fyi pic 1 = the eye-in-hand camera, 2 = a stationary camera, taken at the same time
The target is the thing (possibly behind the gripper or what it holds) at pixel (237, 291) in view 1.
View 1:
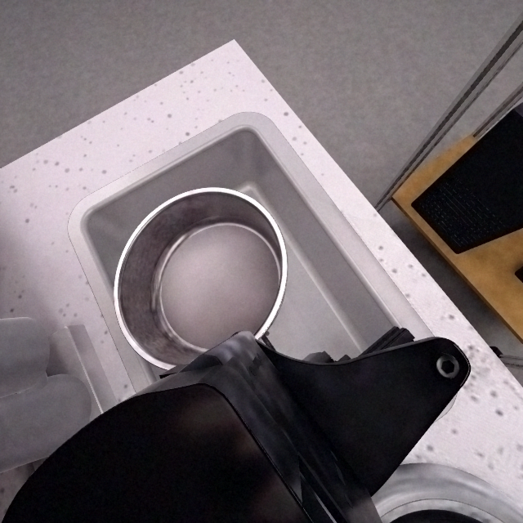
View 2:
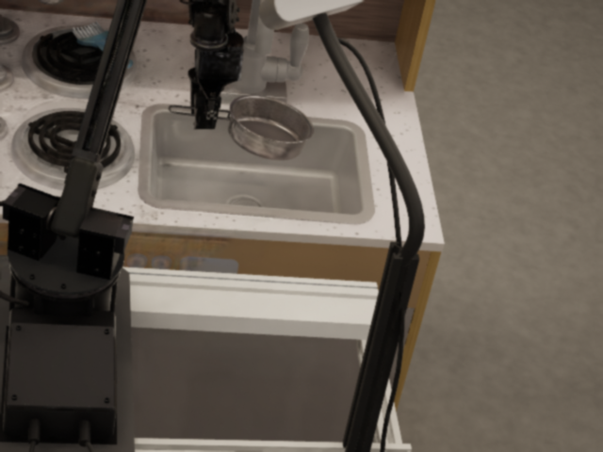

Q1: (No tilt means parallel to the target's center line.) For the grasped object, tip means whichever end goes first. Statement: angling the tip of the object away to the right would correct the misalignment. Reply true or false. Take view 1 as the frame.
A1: false
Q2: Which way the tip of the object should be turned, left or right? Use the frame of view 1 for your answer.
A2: It should be turned to the left.
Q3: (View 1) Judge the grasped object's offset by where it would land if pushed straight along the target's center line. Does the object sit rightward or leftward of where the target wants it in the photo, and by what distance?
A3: Leftward, 9 mm
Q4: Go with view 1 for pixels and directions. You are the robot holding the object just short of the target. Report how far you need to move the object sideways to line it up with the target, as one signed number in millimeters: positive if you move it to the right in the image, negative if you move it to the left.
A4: +9 mm
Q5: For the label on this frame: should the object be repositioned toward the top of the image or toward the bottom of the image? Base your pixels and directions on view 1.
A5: Bottom
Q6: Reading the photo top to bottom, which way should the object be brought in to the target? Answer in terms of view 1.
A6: Toward the bottom
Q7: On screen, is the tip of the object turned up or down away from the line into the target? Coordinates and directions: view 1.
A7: down
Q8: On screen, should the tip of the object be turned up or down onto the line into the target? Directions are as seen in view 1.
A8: up
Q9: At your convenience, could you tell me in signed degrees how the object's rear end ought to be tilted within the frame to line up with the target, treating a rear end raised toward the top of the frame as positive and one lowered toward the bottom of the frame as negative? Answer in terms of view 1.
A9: -4°
